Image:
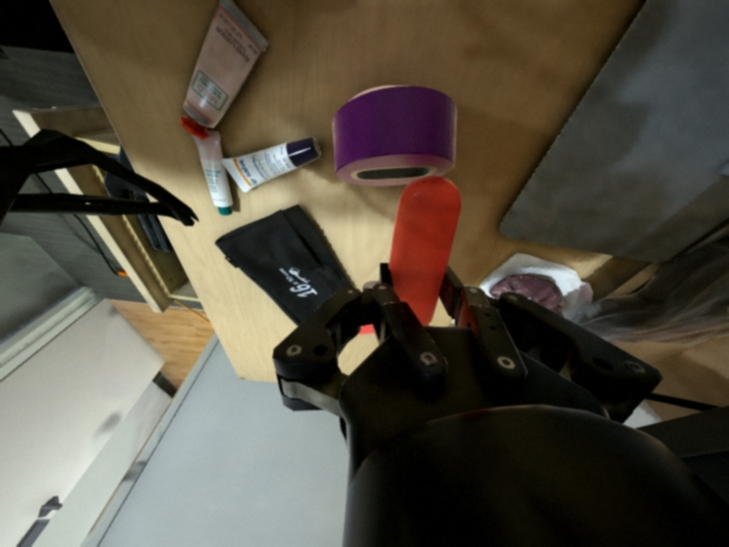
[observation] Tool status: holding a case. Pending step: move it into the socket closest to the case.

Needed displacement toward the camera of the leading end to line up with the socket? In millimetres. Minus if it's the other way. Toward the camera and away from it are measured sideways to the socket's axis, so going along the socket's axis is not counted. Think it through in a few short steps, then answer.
Leading end at [434, 177], socket at [392, 174]
Gap along the axis ≈ 4.3 mm
Pushed straight in, it lands at [434, 168]
Its miss has a component of 1.1 px toward the camera
Scale that way ≈ 0.46 px/mm
Offset = 1.1 / 0.46 = 2.4 mm
=> -2.4

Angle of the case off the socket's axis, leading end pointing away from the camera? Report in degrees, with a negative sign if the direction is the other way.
-26

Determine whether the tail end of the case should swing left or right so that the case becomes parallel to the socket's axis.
right

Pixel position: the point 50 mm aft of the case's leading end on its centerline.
[419, 254]

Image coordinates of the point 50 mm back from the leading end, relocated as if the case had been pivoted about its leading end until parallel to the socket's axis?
[432, 267]
